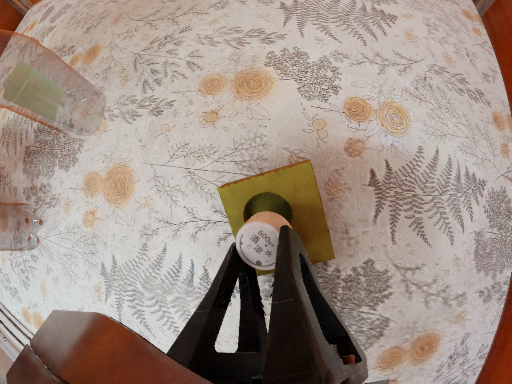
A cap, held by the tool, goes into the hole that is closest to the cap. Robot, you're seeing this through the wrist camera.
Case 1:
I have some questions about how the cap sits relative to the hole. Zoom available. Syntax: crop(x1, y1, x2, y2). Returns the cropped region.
crop(200, 160, 330, 290)
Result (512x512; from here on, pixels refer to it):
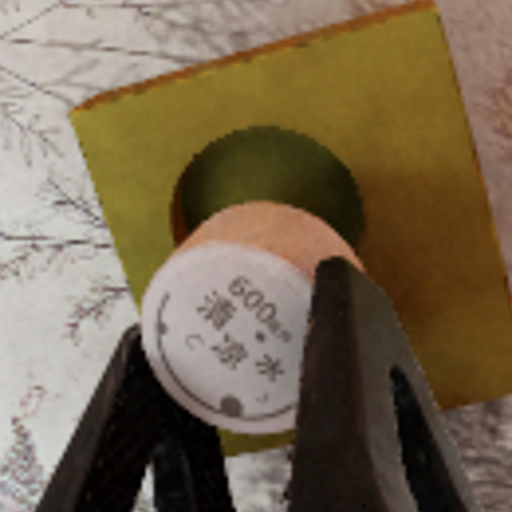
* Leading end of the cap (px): (272,298)
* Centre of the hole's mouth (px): (266,222)
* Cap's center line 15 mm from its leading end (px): (236,343)
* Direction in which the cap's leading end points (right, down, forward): [0.36, -0.24, 0.90]
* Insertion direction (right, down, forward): [0.15, -0.22, 0.96]
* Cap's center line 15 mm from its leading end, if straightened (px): (261,343)
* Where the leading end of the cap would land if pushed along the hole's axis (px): (280,266)
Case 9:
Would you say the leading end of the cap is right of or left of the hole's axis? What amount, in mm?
Right, 3.9 mm
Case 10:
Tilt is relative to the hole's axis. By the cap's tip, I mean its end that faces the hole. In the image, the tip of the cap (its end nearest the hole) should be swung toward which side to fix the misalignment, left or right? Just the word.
left
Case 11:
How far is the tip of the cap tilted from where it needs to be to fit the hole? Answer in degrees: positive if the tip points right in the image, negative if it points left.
+12°
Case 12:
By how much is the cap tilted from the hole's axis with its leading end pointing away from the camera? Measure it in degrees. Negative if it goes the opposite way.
-5
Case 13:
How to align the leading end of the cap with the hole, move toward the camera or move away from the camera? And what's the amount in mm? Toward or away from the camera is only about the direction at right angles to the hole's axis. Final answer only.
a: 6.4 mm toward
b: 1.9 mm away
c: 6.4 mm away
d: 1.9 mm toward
a
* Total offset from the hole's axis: 7.5 mm
